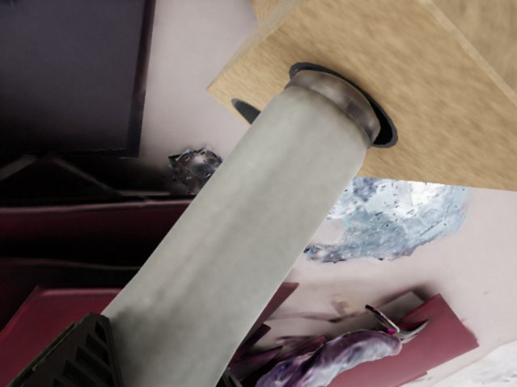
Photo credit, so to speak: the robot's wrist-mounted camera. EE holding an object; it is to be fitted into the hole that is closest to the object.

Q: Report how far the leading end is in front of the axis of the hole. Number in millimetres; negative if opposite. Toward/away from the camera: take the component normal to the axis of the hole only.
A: 8.8

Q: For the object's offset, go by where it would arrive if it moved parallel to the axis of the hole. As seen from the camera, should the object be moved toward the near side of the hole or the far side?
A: far

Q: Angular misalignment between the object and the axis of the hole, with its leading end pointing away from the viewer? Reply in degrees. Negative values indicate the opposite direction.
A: 0

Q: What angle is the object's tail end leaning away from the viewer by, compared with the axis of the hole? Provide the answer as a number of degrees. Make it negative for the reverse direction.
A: 0

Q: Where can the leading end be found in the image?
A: [342, 96]

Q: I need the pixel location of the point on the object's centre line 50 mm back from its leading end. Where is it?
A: [211, 276]

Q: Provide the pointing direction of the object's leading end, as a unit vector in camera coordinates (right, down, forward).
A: [0.59, -0.80, 0.10]

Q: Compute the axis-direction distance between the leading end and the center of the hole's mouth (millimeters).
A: 1.0 mm

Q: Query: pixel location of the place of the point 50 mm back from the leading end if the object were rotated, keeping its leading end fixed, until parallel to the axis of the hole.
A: [208, 274]

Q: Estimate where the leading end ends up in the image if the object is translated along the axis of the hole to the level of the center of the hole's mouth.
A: [344, 93]

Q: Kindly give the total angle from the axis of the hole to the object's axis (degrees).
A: 1°
